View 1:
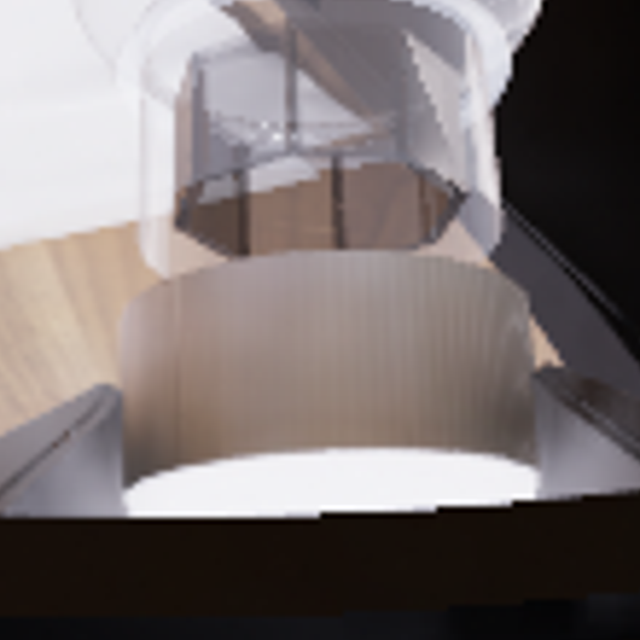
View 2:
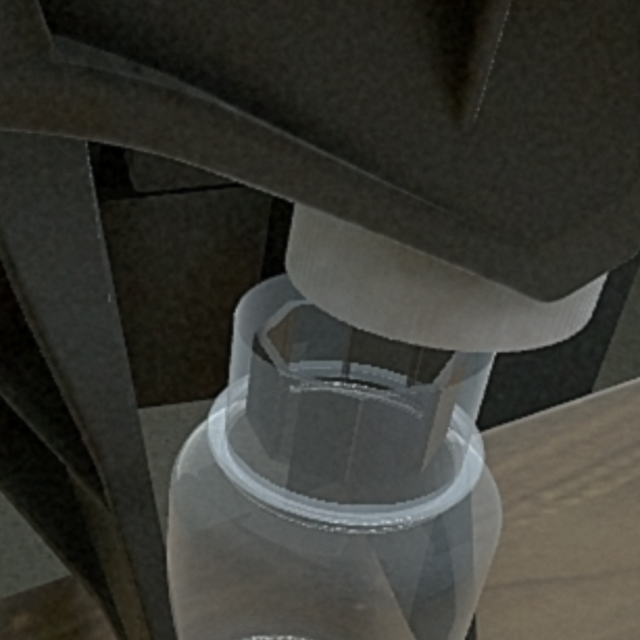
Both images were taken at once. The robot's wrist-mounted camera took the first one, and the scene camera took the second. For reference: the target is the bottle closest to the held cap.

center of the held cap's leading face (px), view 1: (324, 322)
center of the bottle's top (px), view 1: (318, 214)
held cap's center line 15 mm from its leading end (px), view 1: (331, 476)
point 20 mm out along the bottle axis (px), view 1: (325, 423)
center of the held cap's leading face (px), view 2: (433, 279)
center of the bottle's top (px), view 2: (359, 342)
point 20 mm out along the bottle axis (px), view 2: (388, 189)
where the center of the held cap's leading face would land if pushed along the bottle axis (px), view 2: (423, 324)
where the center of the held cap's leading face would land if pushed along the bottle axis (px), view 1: (322, 260)

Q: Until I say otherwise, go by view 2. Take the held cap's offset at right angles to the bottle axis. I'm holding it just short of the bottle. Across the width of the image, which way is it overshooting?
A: To the right.

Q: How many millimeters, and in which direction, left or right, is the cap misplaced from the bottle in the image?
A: 7.2 mm, right

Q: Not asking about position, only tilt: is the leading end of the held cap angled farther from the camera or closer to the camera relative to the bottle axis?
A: closer

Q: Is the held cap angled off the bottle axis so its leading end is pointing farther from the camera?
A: no

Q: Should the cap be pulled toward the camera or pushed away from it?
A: pulled

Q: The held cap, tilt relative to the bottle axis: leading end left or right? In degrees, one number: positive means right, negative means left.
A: -2

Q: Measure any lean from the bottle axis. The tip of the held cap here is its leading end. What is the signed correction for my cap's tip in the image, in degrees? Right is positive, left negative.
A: 2°
